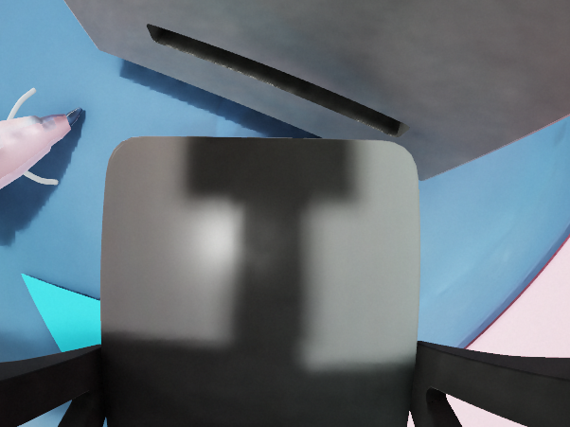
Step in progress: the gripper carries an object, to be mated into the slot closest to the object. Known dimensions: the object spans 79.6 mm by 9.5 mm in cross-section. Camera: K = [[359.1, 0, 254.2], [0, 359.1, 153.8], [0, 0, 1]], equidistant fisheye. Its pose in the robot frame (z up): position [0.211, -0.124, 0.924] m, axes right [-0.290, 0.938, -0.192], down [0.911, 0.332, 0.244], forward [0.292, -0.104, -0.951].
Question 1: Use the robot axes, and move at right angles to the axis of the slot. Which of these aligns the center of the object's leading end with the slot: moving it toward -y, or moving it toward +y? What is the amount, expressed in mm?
-y, 5 mm

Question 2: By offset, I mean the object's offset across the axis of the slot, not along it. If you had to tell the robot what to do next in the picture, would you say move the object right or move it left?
I'd say move it left.

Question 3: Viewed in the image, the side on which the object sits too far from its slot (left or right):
Right

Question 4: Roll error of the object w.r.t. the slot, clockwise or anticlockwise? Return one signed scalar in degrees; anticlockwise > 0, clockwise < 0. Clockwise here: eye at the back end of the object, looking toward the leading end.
0

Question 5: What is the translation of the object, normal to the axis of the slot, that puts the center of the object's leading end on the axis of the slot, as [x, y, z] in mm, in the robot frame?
[1.5, -5.3, -3.0]

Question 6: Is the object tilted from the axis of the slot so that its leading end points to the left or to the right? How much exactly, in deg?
left, 22°

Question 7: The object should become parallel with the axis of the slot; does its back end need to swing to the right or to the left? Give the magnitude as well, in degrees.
left, 22°

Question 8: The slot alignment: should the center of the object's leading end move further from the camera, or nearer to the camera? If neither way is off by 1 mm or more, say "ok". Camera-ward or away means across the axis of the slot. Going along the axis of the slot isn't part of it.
further

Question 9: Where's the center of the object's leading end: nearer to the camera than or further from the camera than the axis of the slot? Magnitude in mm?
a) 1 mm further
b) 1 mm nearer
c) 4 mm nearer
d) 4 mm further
c

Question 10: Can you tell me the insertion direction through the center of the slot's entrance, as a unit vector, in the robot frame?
[-0.86, 0.05, -0.51]

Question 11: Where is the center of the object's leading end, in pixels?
(263, 140)

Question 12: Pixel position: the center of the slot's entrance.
(272, 77)

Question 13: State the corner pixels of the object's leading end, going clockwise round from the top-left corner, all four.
(121, 133), (404, 139), (391, 148), (133, 142)

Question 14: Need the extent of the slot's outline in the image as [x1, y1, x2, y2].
[144, 22, 411, 138]

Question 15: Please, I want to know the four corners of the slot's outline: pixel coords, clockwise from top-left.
(144, 22), (411, 127), (396, 138), (153, 41)

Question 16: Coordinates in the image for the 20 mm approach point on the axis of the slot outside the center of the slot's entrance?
(243, 139)

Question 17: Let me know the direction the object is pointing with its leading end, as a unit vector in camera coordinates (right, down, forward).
[0.02, -0.97, 0.22]

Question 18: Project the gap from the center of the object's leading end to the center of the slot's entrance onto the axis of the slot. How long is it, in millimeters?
19 mm

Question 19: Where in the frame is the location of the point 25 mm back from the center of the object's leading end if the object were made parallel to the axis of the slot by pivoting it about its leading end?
(223, 231)

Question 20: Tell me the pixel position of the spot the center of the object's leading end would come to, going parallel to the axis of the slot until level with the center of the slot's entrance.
(291, 78)

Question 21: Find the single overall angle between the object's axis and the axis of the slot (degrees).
22°
